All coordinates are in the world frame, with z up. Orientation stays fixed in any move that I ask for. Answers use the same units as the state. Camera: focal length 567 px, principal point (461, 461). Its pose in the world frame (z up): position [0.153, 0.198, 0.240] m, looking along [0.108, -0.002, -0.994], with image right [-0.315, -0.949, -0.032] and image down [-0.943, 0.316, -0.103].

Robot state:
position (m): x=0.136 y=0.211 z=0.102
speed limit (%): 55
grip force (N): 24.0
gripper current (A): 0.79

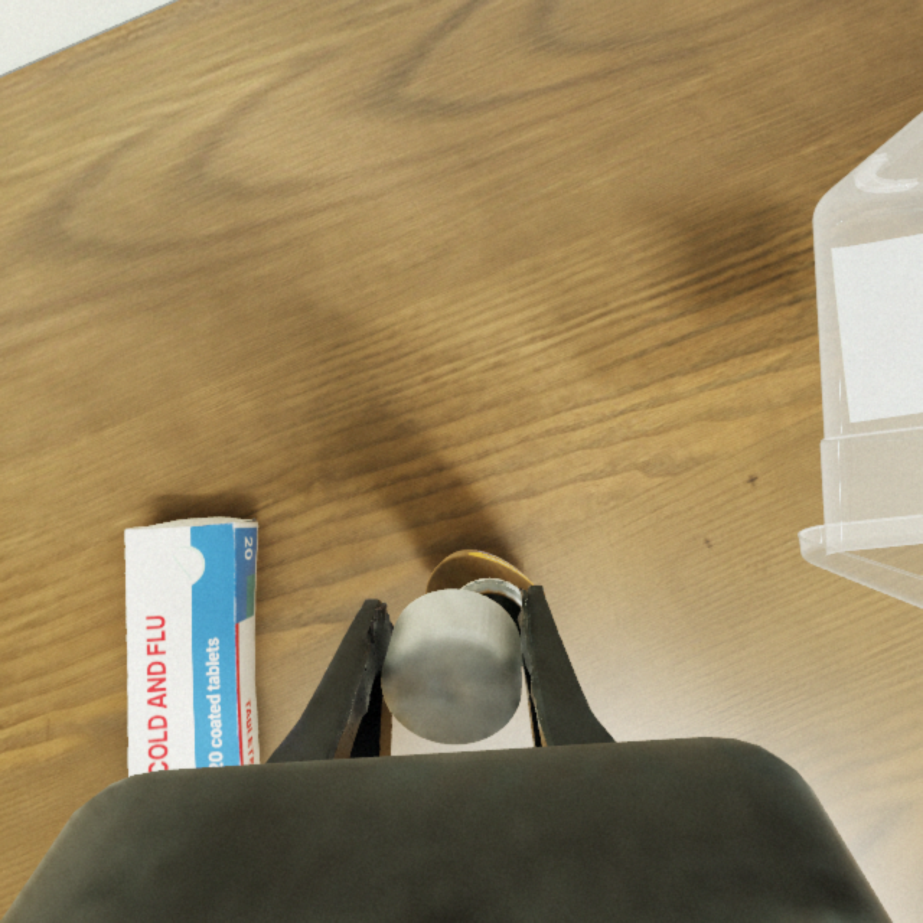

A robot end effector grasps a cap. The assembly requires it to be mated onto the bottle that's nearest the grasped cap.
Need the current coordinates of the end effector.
x=0.136 y=0.211 z=0.102
